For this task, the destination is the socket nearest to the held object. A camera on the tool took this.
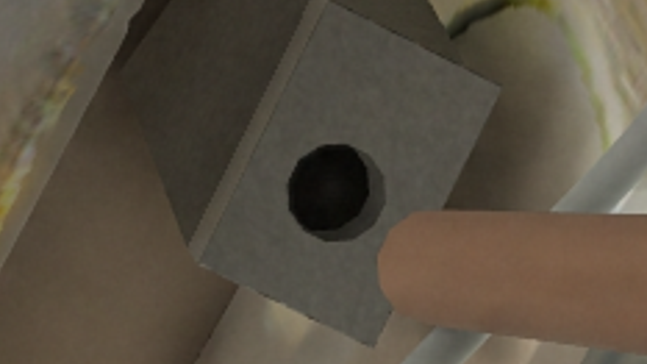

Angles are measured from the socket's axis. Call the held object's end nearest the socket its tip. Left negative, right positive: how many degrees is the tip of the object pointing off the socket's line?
-10°
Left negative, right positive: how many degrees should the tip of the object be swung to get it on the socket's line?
10°
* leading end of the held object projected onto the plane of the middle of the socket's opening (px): (341, 208)
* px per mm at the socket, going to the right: 9.3
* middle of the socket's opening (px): (336, 192)
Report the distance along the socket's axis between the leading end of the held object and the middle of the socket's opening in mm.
Unclear from nearly end-on: roughly 58 to 93 mm. A look from the side would settle it.
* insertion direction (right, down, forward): [-0.19, -0.06, 0.98]
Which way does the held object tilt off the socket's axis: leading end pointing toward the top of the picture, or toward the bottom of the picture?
down
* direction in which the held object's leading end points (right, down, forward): [-0.36, -0.01, 0.93]
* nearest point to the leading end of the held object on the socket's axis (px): (426, 246)
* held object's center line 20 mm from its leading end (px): (508, 273)
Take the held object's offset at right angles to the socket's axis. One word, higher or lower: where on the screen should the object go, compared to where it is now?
higher
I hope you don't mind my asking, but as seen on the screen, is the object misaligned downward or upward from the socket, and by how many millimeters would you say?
Downward, 1.7 mm
